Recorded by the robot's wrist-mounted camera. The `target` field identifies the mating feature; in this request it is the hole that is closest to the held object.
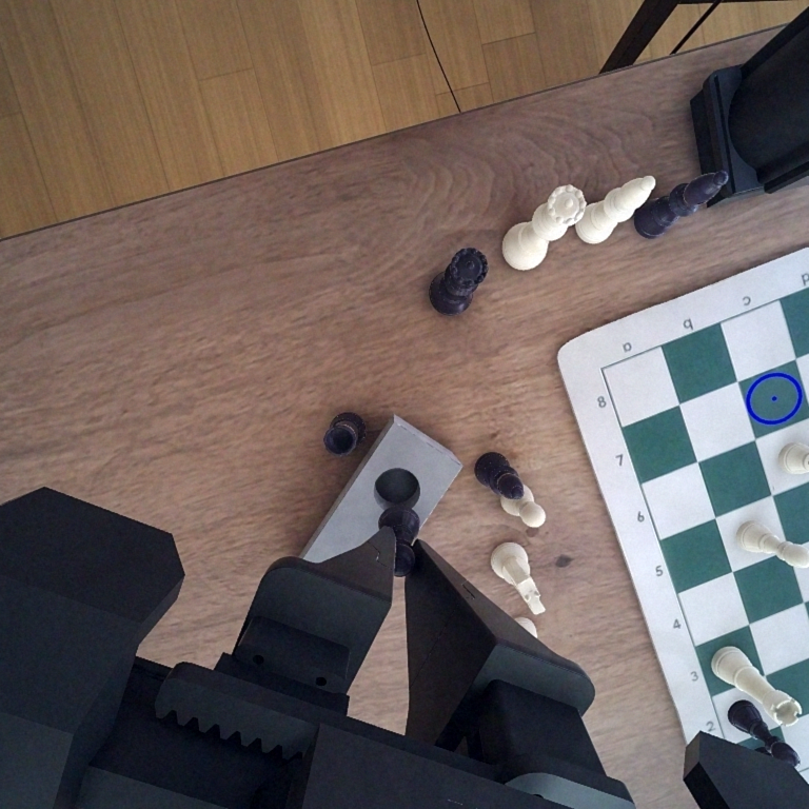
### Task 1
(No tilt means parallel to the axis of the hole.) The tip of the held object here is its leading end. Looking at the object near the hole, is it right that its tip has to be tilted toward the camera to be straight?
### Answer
No

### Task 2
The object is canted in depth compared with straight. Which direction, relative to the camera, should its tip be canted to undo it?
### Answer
Away from the camera

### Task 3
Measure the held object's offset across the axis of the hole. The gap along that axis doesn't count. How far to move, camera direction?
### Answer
11 mm toward the camera.

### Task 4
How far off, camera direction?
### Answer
11 mm too far from the camera.

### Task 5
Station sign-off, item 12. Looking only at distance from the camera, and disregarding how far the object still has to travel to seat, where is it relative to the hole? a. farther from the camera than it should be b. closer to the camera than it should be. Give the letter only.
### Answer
a
